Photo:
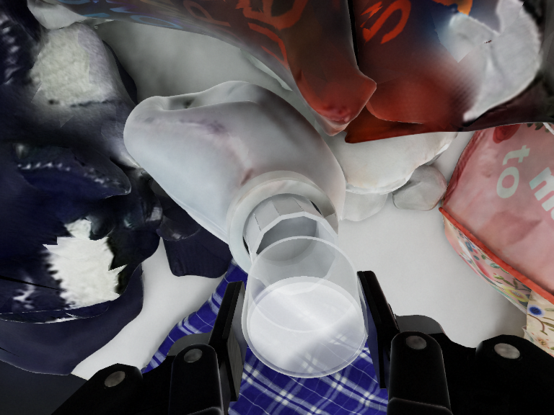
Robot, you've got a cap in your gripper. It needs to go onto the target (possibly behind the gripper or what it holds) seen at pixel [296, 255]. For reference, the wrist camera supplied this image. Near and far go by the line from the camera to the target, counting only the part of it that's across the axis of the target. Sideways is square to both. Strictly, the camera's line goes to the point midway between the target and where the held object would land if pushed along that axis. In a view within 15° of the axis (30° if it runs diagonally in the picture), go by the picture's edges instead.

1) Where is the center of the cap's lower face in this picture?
(302, 286)

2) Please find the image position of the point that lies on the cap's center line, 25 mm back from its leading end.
(304, 327)

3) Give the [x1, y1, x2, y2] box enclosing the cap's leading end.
[247, 235, 358, 332]

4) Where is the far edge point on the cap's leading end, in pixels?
(324, 329)

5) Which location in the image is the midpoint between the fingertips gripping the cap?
(303, 295)

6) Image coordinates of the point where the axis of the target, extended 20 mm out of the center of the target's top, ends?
(309, 277)

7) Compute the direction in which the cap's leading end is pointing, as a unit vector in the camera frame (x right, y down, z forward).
[0.05, -0.33, 0.94]

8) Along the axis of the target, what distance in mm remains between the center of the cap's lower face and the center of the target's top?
11.8 mm

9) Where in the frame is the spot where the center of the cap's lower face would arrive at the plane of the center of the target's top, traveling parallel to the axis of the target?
(295, 273)

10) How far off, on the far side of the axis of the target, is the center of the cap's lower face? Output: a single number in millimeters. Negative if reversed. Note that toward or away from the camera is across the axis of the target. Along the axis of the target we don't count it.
7.9

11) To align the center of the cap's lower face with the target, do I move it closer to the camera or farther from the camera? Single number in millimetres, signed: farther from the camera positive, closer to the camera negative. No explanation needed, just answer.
-7.9

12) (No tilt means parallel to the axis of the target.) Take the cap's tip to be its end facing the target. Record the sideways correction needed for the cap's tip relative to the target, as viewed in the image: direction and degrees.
Left, 13°

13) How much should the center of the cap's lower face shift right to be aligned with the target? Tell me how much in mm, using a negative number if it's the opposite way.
4.0

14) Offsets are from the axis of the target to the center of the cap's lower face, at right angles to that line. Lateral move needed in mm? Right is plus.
4.0 mm

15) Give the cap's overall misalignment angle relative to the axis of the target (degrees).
14°
